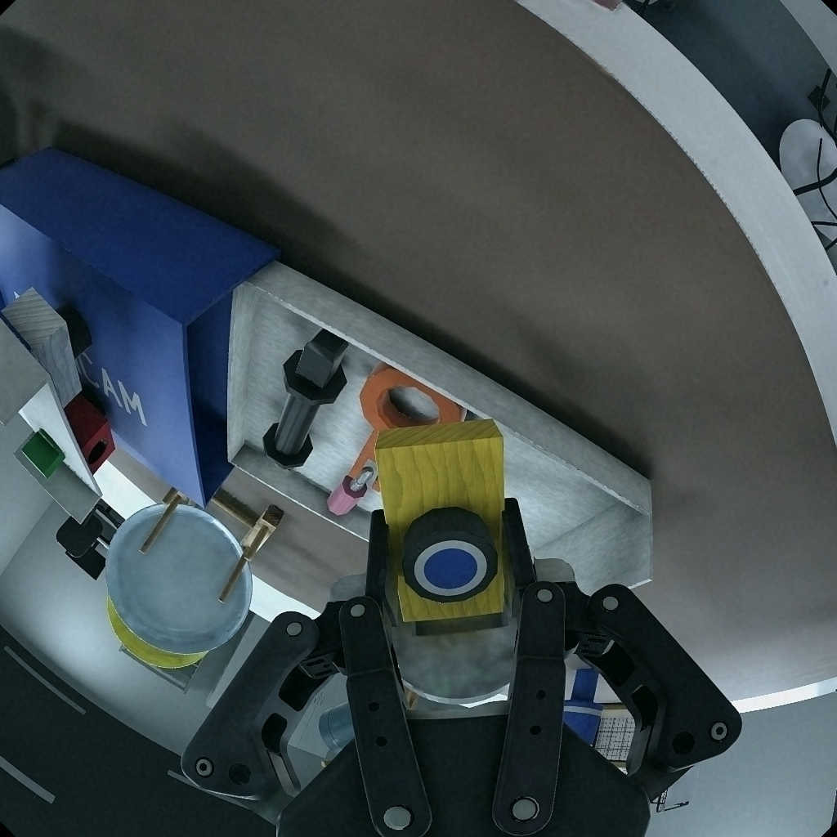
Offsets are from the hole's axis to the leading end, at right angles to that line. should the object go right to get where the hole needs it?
yes

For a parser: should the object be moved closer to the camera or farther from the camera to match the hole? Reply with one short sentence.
It should be moved closer to the camera.

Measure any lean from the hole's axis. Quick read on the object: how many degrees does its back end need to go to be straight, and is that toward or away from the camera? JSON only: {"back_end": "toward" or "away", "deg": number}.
{"back_end": "toward", "deg": 25}

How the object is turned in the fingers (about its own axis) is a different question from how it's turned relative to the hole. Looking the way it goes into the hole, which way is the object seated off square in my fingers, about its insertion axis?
Counterclockwise

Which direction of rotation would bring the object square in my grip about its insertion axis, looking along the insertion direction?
Clockwise
